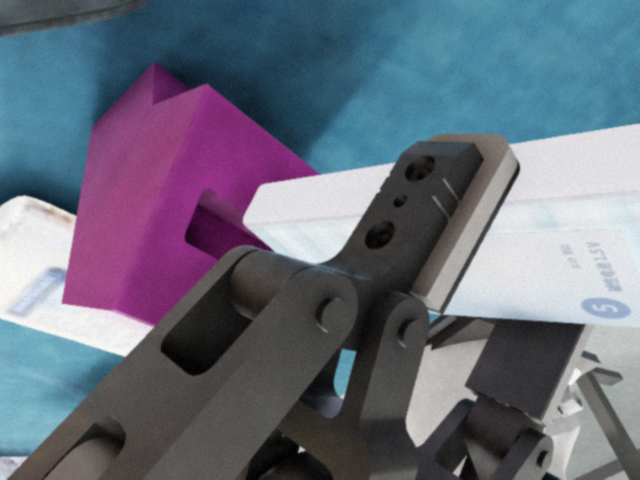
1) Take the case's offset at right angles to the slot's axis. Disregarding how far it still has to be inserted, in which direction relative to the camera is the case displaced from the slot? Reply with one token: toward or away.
away
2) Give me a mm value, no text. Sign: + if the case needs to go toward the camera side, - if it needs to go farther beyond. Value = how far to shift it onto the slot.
4
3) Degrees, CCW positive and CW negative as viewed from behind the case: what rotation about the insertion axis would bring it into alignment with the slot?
9°
